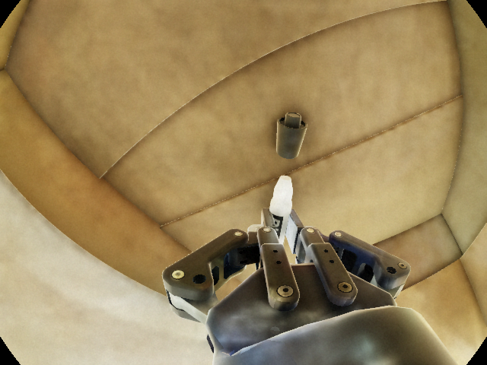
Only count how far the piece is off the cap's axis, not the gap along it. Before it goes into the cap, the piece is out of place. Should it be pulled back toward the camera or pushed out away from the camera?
Pushed out
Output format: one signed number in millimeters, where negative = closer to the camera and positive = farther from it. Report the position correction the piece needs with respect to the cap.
2.5
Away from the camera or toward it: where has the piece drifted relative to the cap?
Toward it
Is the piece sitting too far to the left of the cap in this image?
No
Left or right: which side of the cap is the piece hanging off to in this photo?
right
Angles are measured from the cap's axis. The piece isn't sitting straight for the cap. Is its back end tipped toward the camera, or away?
Toward
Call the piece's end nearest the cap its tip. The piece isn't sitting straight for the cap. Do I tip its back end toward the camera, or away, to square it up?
Away
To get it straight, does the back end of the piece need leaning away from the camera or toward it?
Away from the camera
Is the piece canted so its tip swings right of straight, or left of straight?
Left
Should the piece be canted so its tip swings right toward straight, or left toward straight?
Right
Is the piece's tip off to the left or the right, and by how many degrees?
The left, 3.2°
